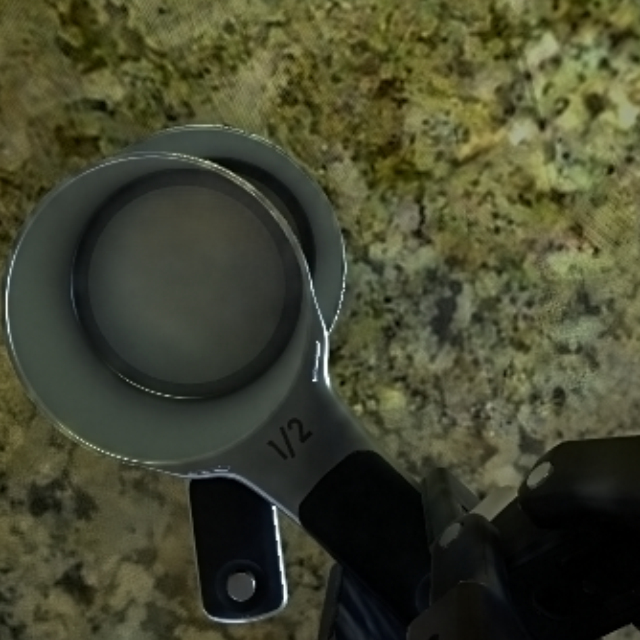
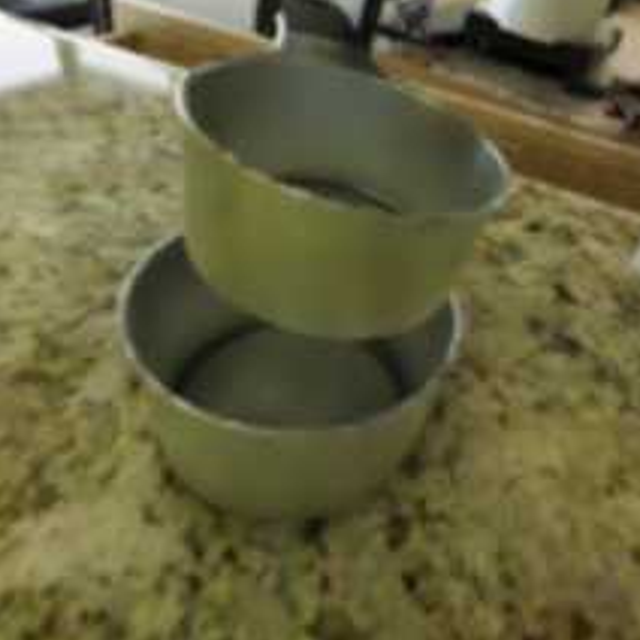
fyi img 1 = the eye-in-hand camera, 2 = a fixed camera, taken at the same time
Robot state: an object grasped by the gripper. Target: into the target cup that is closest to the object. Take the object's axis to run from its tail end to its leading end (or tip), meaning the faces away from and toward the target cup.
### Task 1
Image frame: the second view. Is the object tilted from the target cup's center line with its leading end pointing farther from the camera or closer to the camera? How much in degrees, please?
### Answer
1° closer
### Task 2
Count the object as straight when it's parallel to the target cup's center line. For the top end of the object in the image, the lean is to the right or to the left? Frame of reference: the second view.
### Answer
right
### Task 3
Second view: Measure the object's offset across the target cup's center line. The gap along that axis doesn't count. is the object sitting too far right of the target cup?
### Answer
yes
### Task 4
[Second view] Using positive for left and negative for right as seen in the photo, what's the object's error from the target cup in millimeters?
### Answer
-4.7 mm
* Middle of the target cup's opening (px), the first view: (202, 267)
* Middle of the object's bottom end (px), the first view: (185, 285)
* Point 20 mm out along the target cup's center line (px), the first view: (194, 272)
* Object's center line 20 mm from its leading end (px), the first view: (168, 299)
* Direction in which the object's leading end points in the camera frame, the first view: [0.09, -0.06, 0.99]
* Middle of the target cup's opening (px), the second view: (303, 294)
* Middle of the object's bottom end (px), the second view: (326, 247)
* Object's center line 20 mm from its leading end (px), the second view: (343, 179)
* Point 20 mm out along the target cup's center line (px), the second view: (308, 232)
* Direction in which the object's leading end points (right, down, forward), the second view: [-0.30, 0.78, 0.55]
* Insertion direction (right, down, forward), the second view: [-0.19, 0.79, 0.58]
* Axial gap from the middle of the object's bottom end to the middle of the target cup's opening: 15.1 mm
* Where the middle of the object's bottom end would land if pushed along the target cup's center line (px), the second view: (322, 292)
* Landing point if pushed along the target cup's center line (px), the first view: (192, 279)
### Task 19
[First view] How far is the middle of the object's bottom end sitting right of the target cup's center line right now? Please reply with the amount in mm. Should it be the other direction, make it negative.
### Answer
-3.0
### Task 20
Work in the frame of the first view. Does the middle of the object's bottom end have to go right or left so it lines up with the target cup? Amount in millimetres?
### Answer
3.0 mm right
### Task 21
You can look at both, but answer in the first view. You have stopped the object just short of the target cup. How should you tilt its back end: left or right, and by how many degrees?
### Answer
Right, 5°
